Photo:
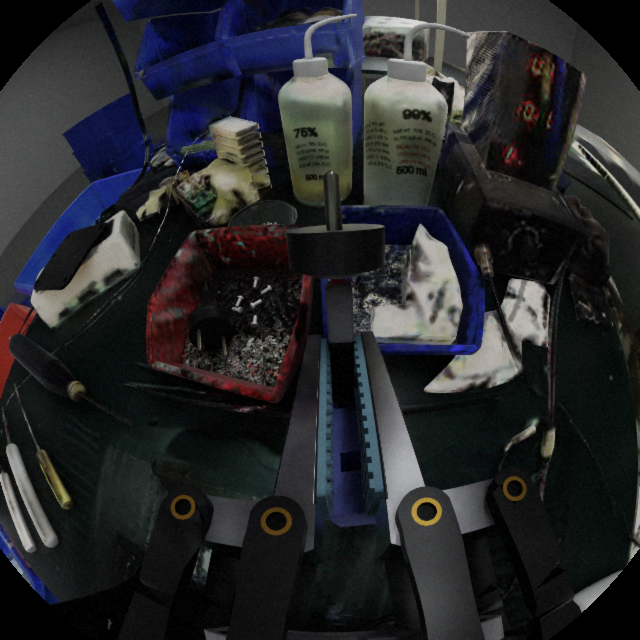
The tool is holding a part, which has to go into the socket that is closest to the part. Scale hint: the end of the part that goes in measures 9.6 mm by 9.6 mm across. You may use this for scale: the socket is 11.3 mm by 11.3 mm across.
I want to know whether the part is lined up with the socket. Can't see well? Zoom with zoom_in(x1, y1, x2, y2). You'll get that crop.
zoom_in(280, 310, 410, 440)
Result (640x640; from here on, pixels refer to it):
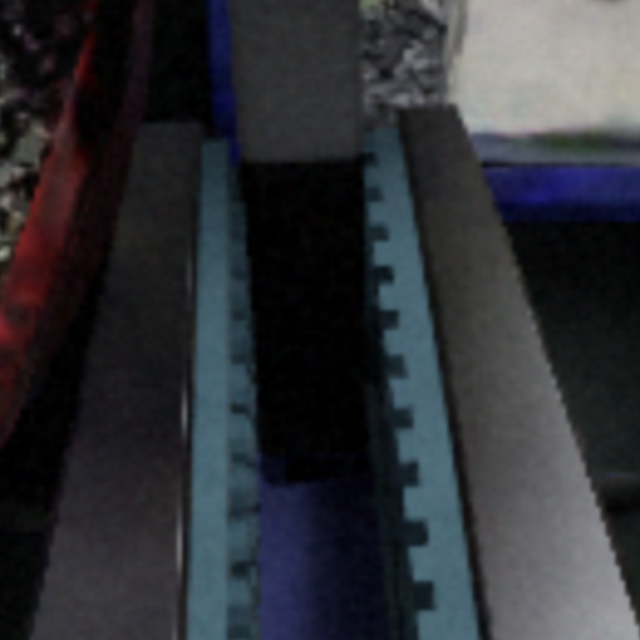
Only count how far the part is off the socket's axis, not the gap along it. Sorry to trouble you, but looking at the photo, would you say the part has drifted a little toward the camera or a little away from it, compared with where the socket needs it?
toward
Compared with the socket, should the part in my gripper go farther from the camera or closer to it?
It should go farther from the camera.
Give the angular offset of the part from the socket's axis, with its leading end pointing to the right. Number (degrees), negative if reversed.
-12
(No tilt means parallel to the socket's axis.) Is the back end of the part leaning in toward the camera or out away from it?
away
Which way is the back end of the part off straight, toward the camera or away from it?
Away from the camera, by 13°.
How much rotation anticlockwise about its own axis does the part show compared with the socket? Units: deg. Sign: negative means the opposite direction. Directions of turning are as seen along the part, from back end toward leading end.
-2
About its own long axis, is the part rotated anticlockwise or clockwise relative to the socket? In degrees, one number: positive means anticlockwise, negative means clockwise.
-2
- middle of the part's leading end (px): (313, 425)
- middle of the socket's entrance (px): (321, 426)
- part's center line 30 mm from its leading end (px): (300, 114)
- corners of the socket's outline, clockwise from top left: (257, 387), (377, 366), (391, 468), (262, 489)
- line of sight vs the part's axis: 50 degrees
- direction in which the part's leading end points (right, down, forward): [0.08, 0.91, 0.40]
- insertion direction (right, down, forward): [0.24, 0.76, 0.60]
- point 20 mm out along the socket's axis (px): (277, 284)
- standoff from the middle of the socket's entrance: 3.5 mm
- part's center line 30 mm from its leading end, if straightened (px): (236, 185)
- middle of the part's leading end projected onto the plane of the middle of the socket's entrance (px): (320, 447)
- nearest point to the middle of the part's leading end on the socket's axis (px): (315, 404)
